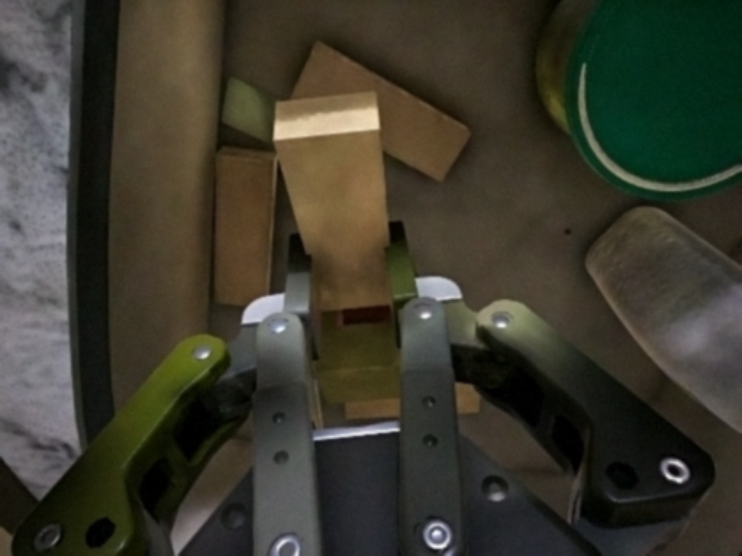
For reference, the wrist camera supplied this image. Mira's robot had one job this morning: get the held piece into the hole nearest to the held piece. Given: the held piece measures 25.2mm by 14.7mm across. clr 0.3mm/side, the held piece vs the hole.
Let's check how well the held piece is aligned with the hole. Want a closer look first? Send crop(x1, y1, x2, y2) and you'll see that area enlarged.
crop(180, 60, 510, 390)
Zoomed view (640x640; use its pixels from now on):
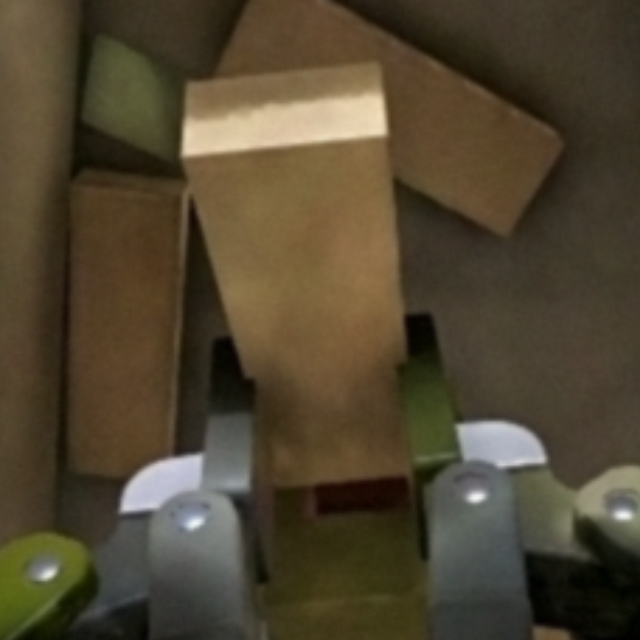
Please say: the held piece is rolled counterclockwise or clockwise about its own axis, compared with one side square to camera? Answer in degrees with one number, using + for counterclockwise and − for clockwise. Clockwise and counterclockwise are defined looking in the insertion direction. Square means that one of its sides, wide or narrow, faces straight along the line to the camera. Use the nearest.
-6
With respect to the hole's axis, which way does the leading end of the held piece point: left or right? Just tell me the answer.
right
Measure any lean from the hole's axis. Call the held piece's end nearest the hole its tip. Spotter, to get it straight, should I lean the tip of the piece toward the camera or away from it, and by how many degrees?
Away from the camera, 7°
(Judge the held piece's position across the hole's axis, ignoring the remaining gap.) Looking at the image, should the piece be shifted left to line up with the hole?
No
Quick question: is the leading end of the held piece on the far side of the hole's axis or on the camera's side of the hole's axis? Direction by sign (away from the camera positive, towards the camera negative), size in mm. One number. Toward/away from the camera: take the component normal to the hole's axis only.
-5.9
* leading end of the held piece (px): [344, 448]
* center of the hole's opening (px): [369, 476]
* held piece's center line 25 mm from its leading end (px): [329, 362]
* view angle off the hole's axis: 26°
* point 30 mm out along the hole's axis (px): [362, 403]
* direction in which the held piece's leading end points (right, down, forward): [0.08, 0.58, 0.81]
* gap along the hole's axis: 24.4 mm
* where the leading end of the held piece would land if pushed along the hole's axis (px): [352, 505]
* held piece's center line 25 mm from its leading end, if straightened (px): [335, 376]
